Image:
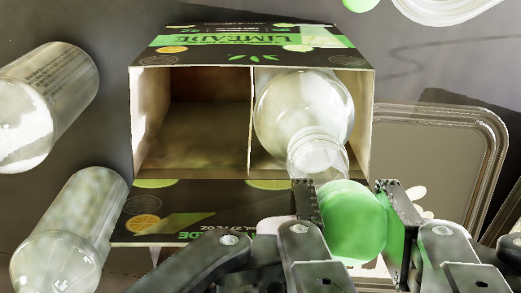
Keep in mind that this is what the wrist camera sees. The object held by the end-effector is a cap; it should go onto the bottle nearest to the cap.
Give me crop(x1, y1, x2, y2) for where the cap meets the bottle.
crop(240, 120, 410, 290)
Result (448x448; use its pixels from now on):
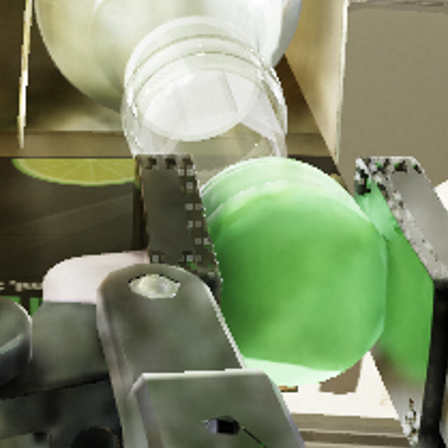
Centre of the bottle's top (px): (221, 174)
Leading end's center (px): (268, 247)
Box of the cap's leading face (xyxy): [176, 157, 361, 335]
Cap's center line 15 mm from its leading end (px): (289, 284)
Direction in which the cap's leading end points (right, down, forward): [0.01, -0.17, 0.99]
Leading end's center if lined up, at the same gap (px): (231, 209)
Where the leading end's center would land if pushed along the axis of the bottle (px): (256, 210)

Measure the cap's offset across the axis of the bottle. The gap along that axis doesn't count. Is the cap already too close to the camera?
No

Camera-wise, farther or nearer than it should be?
Farther

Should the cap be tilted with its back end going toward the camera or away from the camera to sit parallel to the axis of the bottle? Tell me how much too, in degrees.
Away, 15°

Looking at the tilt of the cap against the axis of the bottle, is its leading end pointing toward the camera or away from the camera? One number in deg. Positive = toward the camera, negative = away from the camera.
-15
